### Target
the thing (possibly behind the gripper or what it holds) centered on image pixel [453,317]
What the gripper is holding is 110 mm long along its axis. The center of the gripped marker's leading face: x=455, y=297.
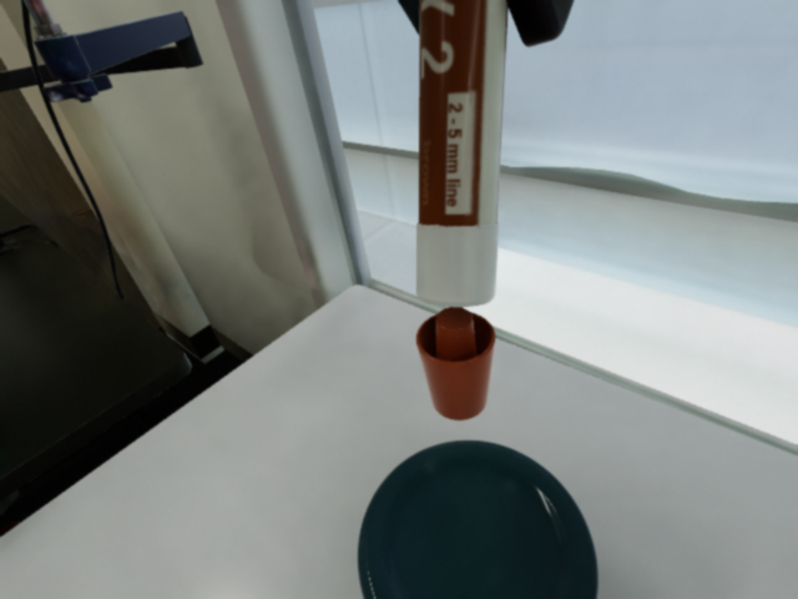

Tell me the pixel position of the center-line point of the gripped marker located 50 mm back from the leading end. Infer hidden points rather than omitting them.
x=460, y=52

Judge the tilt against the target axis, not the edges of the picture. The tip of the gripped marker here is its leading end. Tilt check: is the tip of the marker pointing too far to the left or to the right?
left

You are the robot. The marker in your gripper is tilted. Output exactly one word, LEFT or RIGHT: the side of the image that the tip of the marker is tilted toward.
LEFT

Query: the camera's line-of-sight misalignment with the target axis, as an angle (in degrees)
50°

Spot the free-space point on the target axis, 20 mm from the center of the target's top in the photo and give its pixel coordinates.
x=448, y=241

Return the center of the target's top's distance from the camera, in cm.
10.1 cm

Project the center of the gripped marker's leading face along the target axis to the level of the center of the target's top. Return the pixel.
x=456, y=313

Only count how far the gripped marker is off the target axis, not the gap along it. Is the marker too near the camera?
No

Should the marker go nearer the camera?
Yes

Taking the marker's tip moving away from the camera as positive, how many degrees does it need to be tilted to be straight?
23°

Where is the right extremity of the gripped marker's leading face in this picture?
x=495, y=298

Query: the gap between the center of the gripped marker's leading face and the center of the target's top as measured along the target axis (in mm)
4.6 mm
